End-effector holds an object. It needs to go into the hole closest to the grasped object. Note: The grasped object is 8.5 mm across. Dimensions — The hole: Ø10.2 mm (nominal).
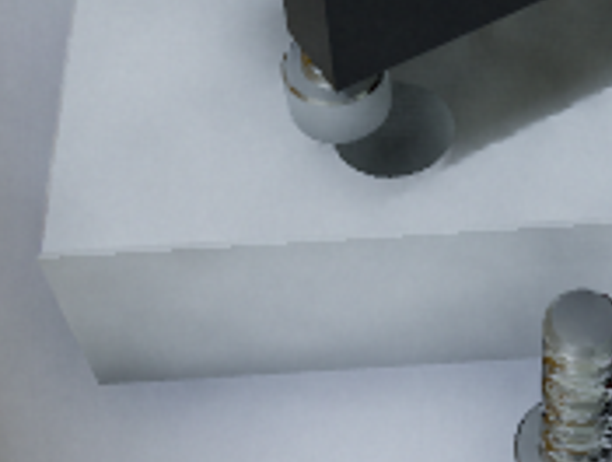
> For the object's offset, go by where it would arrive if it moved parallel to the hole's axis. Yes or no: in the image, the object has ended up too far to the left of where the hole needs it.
Yes
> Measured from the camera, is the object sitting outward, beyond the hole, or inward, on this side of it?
Outward
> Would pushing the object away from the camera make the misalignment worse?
Yes
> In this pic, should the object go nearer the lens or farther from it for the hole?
Nearer
